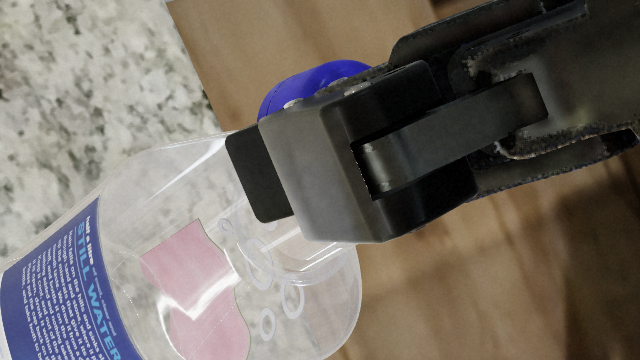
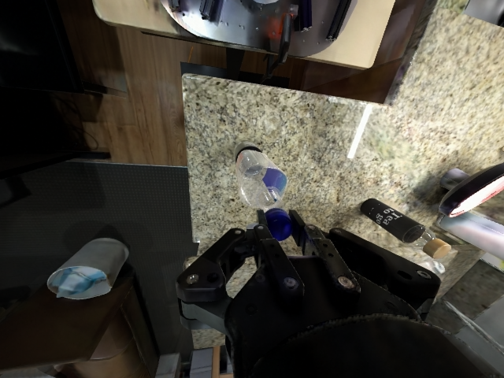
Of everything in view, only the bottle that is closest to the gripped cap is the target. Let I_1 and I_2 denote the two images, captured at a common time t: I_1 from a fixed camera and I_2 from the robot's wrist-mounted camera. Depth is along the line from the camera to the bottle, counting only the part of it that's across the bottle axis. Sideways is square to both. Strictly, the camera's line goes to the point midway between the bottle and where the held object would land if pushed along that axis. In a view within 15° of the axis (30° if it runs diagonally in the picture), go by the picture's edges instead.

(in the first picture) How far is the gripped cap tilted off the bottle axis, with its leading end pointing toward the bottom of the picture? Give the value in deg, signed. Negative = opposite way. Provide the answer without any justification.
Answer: -8
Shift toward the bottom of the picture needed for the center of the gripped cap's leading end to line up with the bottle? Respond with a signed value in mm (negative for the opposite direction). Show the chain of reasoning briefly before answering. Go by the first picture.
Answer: Leading end at (311, 141), bottle at (332, 195)
Gap along the axis ≈ 5.8 mm
Pushed straight on, it lands at (299, 149)
Its miss has a component of 56.3 px toward the top of the picture
Scale that way ≈ 4.36 px/mm
Offset = 56.3 / 4.36 = 12.9 mm
So: 12.9
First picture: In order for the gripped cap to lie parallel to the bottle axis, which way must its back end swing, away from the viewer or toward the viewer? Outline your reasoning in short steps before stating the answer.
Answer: Leading end at (311, 141)
10 mm back along its center line: (337, 130)
If it were straight, that would be at (331, 127)
The difference has a component of 3.5 px away from the viewer
At about 3.74 px/mm, that's 3.5 / 3.74 = 0.9 mm
Its back end leans asin(0.9 / 10) = 5° that way, so its leading end points toward the viewer
So: toward
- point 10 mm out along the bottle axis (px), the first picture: (352, 182)
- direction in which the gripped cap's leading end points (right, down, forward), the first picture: [-0.58, 0.22, 0.78]
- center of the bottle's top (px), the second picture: (273, 207)
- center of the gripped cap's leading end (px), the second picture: (275, 220)
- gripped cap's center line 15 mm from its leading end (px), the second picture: (278, 227)
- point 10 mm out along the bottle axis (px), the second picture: (275, 212)
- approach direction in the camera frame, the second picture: [-0.15, -0.42, 0.89]
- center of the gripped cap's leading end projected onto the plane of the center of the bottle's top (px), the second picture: (274, 217)
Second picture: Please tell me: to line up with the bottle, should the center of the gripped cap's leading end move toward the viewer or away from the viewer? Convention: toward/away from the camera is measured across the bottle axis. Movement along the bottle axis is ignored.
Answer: toward
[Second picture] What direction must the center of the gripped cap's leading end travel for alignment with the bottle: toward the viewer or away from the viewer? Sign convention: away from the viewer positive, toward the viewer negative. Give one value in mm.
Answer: -12.3
